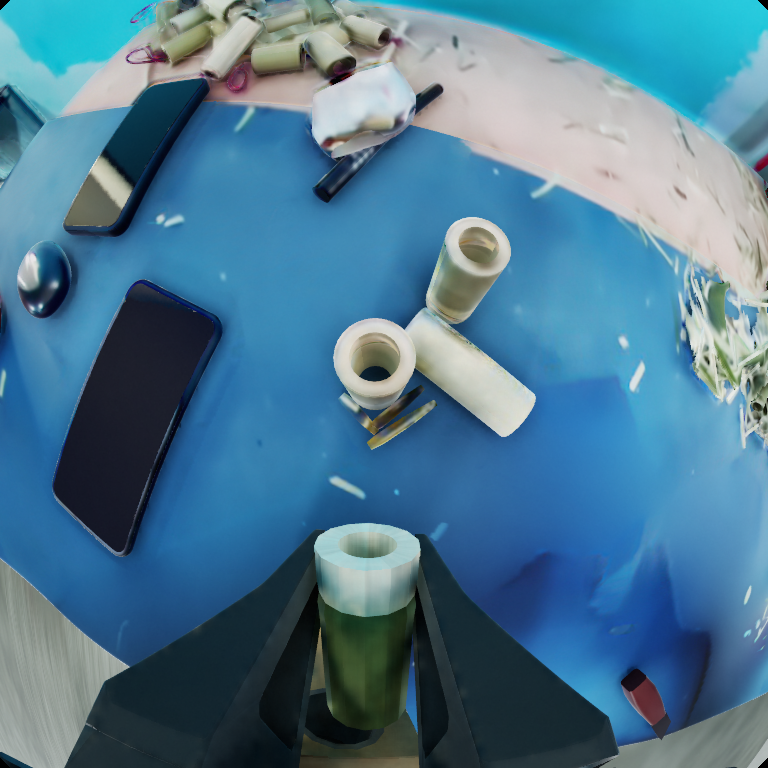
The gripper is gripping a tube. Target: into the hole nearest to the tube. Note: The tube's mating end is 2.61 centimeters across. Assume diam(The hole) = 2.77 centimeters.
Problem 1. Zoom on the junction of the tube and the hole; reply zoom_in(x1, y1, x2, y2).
zoom_in(250, 438, 580, 768)
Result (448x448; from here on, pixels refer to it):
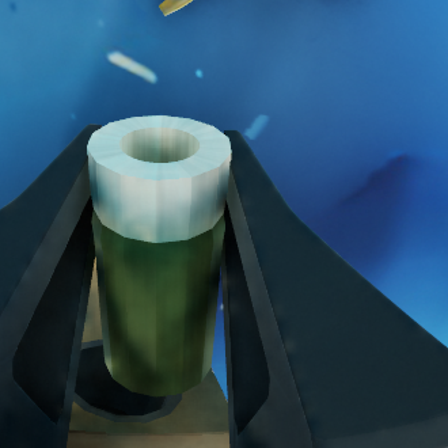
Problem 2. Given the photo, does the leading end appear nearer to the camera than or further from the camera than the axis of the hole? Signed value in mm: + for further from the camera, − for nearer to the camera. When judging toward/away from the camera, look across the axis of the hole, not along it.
1.5
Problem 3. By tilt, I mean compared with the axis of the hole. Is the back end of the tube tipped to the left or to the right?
left
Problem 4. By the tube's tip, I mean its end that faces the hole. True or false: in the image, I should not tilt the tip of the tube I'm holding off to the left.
False
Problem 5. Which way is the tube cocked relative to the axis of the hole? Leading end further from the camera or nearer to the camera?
further
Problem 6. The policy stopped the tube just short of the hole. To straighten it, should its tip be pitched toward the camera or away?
Its tip should be pitched toward the camera.
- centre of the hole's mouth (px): [120, 378]
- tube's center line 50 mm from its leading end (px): [158, 204]
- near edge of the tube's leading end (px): [148, 396]
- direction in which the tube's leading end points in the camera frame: [-0.02, 1.00, 0.04]
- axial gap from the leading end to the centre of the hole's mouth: 10.4 mm
